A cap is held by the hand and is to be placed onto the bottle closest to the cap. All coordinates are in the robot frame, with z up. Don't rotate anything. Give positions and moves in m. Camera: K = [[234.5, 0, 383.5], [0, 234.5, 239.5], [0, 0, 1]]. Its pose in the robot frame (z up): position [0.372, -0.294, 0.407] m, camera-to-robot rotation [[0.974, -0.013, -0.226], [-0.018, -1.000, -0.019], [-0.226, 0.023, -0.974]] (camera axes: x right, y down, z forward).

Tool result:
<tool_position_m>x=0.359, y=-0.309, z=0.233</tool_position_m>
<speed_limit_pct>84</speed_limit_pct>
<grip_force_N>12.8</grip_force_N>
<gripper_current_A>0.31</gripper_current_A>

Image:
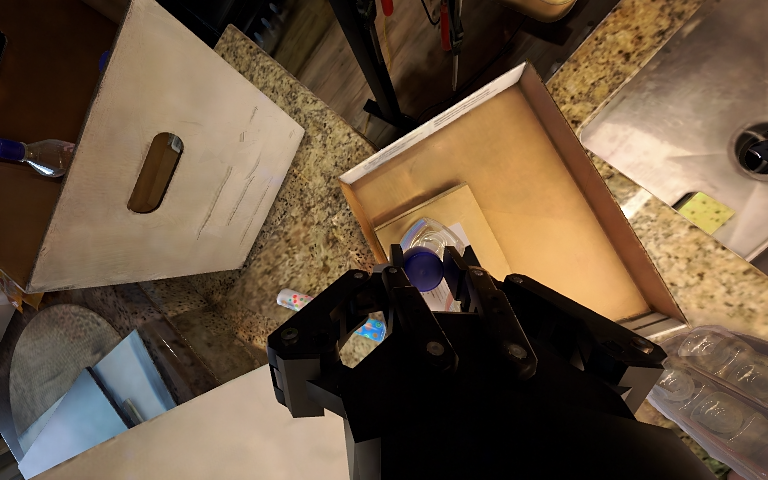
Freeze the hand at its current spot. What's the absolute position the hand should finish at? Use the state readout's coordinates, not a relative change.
x=0.359, y=-0.309, z=0.233

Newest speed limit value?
84%
